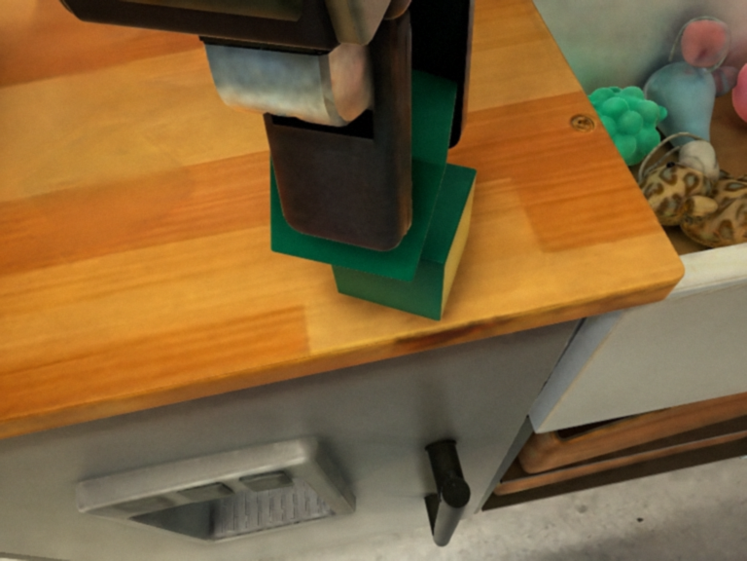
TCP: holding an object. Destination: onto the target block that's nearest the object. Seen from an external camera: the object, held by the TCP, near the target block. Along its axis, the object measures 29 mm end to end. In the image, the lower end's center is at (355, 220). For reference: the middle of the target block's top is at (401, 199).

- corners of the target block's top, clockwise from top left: (364, 143), (478, 167), (445, 265), (320, 233)
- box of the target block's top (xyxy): [320, 143, 478, 265]
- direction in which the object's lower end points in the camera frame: [-0.13, 0.66, 0.74]
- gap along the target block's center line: 7.6 mm
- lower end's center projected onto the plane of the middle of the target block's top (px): (358, 240)
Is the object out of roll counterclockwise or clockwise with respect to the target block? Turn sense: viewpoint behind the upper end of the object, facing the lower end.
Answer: counterclockwise
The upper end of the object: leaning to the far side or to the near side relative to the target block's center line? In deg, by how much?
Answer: far side, 10°
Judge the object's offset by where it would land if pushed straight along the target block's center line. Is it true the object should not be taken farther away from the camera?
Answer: No
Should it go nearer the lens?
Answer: No
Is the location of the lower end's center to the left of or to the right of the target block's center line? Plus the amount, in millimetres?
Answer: left, 10.9 mm
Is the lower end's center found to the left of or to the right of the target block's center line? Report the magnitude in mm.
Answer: left, 10.9 mm
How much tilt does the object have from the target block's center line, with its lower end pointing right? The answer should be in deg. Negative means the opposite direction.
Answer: -12
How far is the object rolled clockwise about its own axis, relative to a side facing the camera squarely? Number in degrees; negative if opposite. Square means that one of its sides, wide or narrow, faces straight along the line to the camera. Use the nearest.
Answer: 6
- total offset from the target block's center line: 15.2 mm
